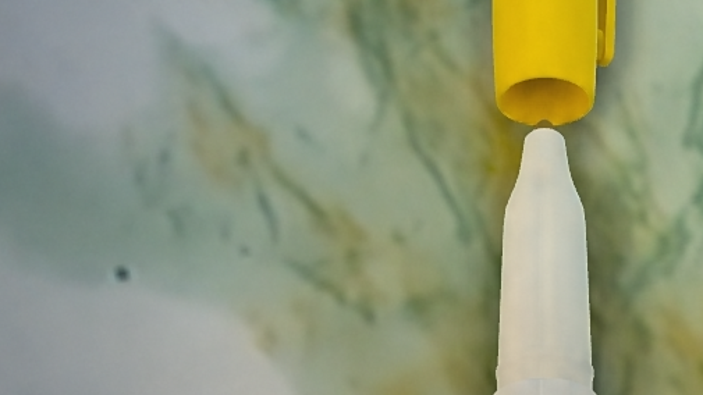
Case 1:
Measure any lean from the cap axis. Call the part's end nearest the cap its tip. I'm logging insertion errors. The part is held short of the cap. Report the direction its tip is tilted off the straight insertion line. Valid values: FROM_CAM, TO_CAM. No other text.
FROM_CAM

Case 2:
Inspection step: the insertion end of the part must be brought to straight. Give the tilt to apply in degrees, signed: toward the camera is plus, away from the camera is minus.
7°

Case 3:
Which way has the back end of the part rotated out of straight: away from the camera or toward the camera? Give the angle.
Toward the camera, 7°

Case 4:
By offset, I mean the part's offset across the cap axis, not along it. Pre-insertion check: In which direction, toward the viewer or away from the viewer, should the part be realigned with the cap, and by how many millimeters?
Away from the viewer, 1.6 mm
